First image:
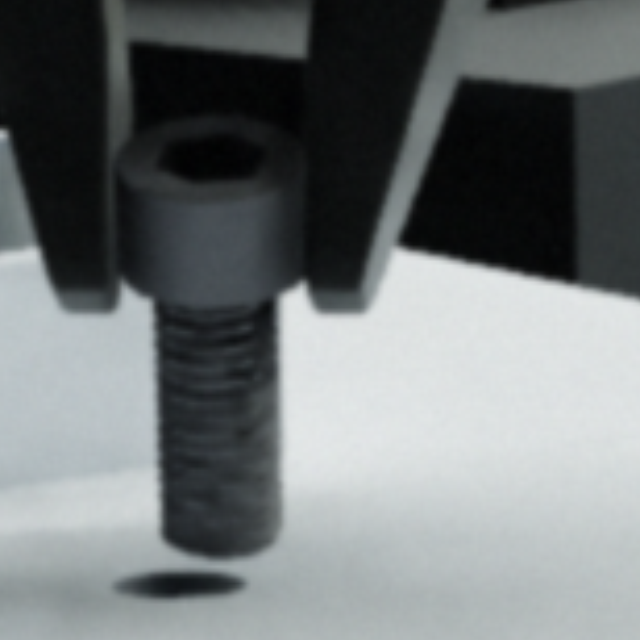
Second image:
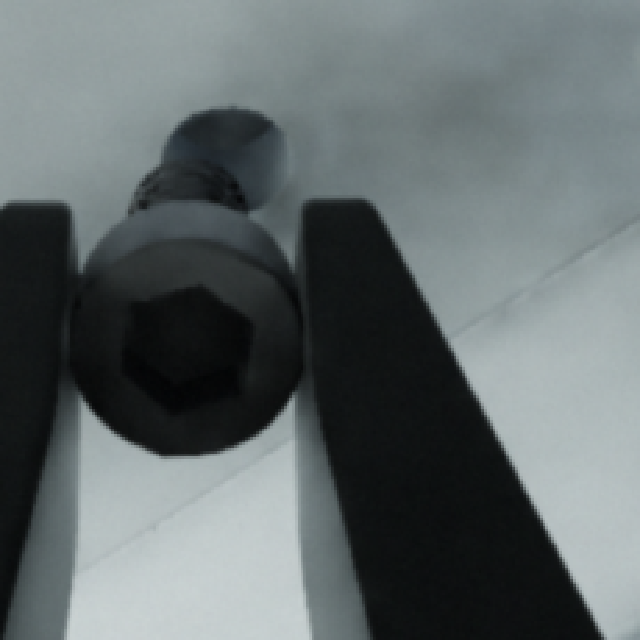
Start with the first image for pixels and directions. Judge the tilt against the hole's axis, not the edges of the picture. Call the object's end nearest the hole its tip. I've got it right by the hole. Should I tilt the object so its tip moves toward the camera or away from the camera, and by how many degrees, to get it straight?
Tip toward the camera, 18°
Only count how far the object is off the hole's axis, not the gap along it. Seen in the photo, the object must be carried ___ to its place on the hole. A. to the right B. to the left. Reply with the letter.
B
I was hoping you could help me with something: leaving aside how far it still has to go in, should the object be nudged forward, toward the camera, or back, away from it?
forward
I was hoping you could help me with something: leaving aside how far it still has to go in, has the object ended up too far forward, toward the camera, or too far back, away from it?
back
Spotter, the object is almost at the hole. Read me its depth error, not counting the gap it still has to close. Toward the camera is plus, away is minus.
-2.0 mm
